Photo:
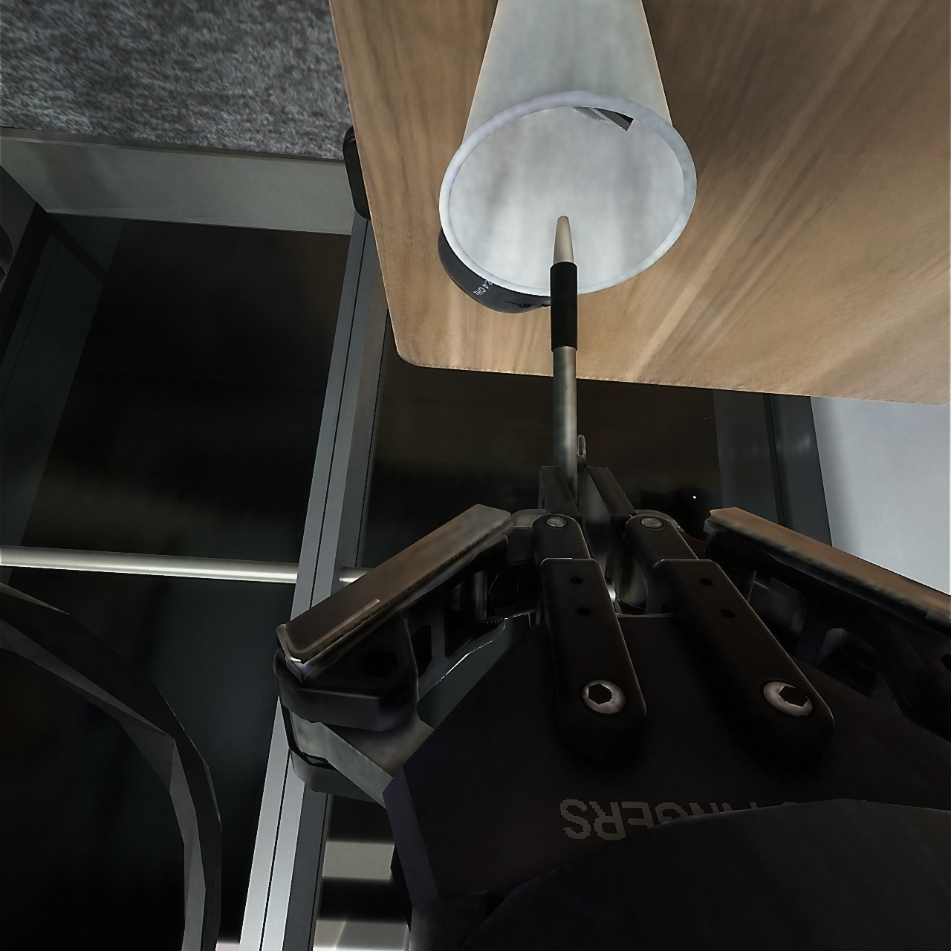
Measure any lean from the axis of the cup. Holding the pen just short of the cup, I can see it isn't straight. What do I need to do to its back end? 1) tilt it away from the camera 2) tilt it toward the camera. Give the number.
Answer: 2

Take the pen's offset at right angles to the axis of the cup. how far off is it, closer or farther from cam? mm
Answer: closer, 1.4 mm
